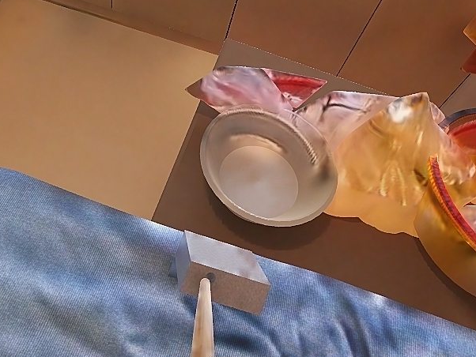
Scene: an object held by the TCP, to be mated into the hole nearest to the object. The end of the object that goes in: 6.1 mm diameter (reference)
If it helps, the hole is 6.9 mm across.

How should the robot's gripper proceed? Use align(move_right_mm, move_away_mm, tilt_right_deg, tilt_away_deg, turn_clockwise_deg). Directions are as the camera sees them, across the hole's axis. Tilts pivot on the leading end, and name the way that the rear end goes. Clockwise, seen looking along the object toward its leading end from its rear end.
align(3.8, 1.3, 2, 16, 0)
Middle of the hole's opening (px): [210, 278]
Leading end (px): [205, 282]
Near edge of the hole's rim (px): [209, 272]
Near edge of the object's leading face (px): [203, 277]
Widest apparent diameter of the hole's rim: 11 px
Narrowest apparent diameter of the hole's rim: 11 px
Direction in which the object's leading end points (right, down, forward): [-0.05, 0.22, 0.98]
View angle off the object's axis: 8 deg
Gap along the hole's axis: 7.0 mm
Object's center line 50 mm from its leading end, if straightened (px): [215, 324]
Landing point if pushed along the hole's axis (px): [203, 277]
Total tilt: 16 deg
